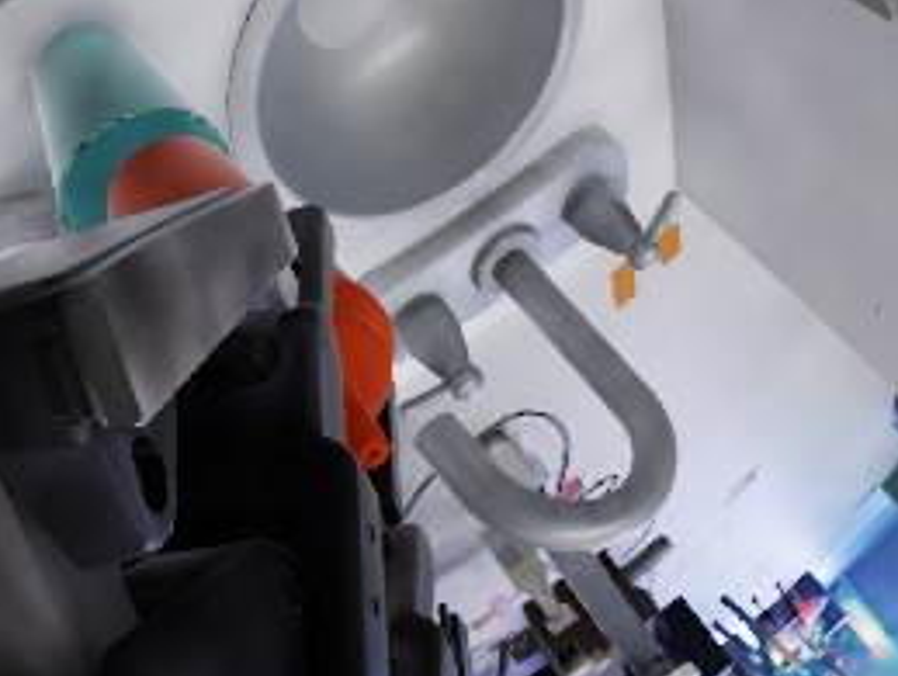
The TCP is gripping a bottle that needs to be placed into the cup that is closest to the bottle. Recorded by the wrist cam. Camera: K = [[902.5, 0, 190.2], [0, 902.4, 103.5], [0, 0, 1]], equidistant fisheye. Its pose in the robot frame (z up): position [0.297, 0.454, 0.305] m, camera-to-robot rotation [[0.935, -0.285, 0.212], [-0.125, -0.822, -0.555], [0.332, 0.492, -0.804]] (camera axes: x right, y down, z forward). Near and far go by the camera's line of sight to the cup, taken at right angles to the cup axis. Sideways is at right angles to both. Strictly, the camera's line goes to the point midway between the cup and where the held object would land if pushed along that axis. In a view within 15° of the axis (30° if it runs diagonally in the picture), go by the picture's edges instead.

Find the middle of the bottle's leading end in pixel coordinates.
(173, 199)

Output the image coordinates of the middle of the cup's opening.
(147, 186)

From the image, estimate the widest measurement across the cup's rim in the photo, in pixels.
171 px

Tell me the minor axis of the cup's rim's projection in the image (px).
132 px

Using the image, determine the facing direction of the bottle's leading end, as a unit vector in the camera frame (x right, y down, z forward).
[-0.28, -0.25, 0.93]

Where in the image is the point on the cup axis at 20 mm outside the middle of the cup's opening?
(170, 231)

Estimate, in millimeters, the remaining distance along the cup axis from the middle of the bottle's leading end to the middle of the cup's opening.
14 mm

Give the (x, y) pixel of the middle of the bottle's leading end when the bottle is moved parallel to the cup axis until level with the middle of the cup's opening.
(157, 169)

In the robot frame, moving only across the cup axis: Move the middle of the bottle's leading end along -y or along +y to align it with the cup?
-y

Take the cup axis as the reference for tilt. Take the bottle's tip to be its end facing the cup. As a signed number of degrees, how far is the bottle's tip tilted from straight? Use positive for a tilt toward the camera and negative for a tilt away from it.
-15°

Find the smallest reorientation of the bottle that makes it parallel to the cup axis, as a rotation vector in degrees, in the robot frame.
[16, 0, 0]

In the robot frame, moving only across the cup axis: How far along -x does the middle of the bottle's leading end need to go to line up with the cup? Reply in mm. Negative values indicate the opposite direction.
4

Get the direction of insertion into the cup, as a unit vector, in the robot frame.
[0.00, 0.00, -1.00]

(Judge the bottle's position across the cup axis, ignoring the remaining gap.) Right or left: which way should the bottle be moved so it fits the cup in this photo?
left

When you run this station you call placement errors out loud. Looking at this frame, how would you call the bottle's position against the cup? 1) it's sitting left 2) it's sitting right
2
